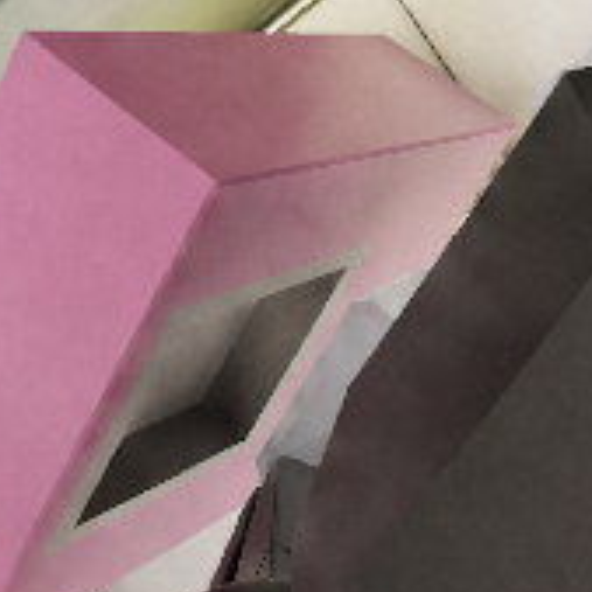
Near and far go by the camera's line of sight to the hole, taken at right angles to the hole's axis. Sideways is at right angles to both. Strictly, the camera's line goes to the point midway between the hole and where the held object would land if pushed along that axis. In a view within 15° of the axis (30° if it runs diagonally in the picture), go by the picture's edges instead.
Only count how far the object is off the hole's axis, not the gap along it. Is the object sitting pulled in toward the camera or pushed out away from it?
Pushed out away from the camera, 3.8 mm.
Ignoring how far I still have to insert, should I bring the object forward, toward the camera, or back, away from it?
I should bring it forward.
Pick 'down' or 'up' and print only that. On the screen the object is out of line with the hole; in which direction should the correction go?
down
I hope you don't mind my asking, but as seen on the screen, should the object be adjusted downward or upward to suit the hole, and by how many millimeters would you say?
Downward, 22.8 mm
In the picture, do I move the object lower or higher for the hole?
Move it lower in the picture.
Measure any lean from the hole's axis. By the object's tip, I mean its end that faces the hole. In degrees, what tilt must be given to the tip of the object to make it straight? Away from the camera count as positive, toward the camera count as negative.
-2°
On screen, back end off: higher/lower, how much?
Lower, 5°
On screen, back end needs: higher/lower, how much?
Higher, 5°
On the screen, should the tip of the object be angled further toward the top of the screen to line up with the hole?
No
